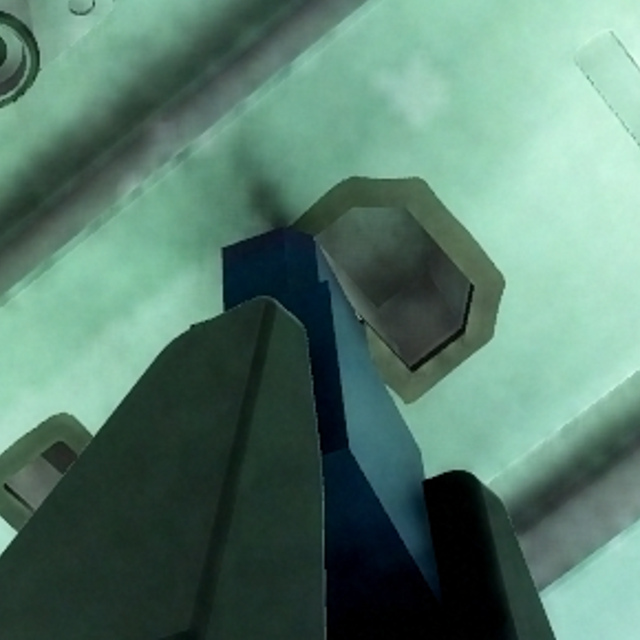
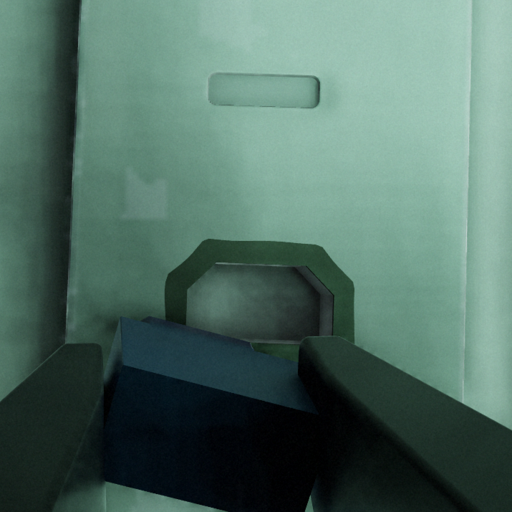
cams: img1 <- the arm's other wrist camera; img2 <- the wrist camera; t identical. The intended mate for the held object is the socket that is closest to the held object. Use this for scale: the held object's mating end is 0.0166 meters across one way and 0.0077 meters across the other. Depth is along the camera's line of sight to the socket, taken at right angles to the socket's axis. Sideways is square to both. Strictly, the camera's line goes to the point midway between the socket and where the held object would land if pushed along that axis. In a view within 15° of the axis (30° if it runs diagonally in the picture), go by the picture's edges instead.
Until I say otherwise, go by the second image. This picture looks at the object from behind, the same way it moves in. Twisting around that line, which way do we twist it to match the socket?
Counterclockwise.

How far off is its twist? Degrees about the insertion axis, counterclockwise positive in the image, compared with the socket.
-11

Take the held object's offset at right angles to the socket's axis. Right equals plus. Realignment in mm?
9.1 mm

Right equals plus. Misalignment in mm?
-9.1 mm

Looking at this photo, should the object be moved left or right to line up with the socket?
It should be moved right.

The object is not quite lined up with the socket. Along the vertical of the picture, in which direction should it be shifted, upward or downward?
Upward

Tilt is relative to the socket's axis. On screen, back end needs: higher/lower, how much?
Higher, 15°

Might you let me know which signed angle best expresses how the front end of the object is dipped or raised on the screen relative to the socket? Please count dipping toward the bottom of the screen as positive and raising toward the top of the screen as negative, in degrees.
-15°

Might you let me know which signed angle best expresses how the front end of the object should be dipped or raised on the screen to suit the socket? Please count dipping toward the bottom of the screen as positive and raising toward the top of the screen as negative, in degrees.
+15°

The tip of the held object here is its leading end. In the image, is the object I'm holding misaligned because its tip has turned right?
No
